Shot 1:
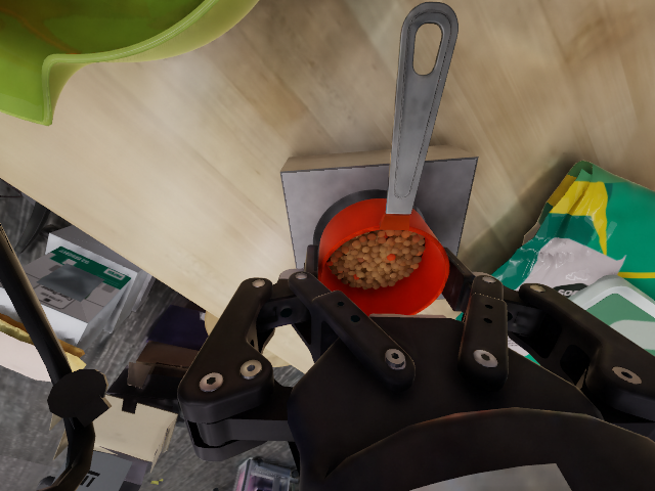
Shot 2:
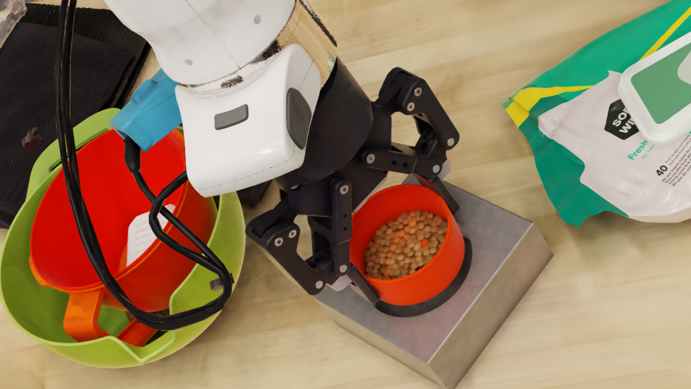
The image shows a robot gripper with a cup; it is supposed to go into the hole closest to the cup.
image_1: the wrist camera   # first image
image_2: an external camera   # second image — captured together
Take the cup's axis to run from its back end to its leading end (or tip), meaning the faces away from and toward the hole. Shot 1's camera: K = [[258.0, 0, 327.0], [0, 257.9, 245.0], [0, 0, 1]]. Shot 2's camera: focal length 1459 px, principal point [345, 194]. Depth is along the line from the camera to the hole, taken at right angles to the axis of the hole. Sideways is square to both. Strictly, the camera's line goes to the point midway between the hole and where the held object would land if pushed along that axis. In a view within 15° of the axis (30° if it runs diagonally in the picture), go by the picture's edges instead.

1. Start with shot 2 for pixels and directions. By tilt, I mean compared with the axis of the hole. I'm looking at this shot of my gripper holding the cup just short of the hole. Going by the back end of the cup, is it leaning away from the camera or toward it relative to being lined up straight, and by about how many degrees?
Toward the camera, 3°

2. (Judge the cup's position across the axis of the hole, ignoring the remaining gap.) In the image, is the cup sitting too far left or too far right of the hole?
Right

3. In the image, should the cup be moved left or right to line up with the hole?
Left

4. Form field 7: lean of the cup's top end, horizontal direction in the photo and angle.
Right, 2°

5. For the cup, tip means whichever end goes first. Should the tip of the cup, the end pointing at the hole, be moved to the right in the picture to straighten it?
Yes

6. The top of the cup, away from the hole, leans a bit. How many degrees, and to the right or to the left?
2° to the right

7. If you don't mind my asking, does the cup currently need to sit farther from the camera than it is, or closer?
closer

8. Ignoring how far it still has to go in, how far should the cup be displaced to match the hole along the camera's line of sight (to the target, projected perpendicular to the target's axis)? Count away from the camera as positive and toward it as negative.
-1.6 mm

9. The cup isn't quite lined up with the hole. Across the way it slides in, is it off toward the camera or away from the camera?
away
